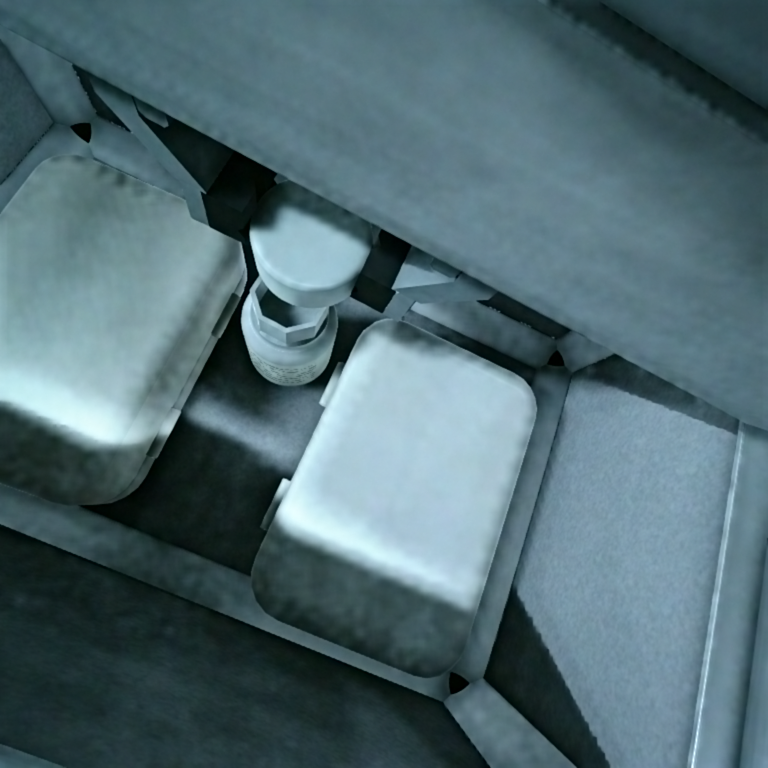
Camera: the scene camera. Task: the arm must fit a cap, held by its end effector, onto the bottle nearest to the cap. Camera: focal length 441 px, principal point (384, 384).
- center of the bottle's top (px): (290, 295)
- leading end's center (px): (311, 256)
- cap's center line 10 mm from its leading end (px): (312, 239)
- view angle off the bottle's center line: 25 degrees
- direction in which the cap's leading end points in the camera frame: [-0.18, 0.15, 0.97]
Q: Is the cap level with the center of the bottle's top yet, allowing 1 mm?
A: no
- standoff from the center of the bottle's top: 19.6 mm
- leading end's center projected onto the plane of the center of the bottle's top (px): (309, 288)
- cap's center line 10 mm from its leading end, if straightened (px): (313, 235)
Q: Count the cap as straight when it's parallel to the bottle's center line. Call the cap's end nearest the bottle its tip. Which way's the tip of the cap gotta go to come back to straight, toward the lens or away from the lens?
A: Toward
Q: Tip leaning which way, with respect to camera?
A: Away from the camera.
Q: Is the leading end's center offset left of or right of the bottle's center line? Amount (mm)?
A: right, 5.7 mm
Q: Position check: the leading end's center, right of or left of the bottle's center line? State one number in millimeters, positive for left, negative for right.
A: -5.7
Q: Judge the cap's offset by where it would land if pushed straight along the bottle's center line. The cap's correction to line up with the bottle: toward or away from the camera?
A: Toward
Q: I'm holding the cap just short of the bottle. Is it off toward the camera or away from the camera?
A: It's off away from the camera.
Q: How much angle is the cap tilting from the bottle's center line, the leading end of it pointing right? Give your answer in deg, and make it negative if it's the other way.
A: 1
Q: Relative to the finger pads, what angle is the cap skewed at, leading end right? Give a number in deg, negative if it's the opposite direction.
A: 2
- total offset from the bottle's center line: 6.4 mm
